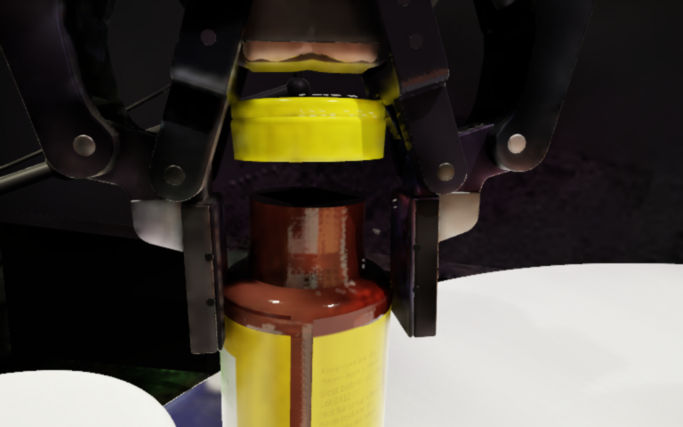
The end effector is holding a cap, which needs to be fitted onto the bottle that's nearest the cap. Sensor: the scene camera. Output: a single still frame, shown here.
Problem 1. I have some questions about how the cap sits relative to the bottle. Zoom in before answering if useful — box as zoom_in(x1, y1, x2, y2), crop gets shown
zoom_in(180, 60, 390, 270)
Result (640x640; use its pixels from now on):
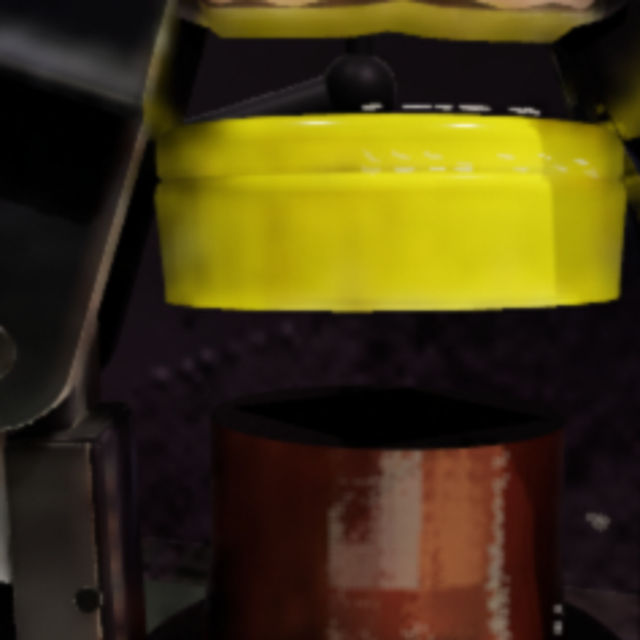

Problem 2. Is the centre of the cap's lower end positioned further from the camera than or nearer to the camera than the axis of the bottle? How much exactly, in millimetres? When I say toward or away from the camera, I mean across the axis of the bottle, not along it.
nearer, 1.8 mm

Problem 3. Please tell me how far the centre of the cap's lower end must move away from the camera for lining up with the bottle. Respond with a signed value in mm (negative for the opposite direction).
1.8

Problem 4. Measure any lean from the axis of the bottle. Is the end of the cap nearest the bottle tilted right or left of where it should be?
right

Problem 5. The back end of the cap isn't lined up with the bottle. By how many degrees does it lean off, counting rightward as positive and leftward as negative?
-2°

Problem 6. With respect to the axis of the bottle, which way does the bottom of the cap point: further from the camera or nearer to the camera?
nearer

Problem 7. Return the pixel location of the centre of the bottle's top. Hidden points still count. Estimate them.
(389, 413)

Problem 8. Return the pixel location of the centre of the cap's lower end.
(395, 296)

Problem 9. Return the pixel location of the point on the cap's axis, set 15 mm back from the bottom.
(392, 121)

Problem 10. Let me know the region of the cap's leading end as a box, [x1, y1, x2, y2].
[167, 286, 619, 310]

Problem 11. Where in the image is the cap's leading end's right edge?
(616, 294)

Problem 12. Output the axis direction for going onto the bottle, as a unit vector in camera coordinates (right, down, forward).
[-0.03, 0.98, 0.22]

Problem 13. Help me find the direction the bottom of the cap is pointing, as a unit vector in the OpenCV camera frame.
[0.01, 0.98, 0.18]

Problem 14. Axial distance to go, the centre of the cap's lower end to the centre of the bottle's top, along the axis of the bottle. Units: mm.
10.8 mm

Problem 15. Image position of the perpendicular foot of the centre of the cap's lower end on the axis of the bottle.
(391, 294)

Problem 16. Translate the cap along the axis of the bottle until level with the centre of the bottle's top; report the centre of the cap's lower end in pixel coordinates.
(393, 416)

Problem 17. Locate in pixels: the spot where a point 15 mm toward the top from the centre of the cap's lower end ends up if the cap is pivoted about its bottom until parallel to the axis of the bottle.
(398, 121)
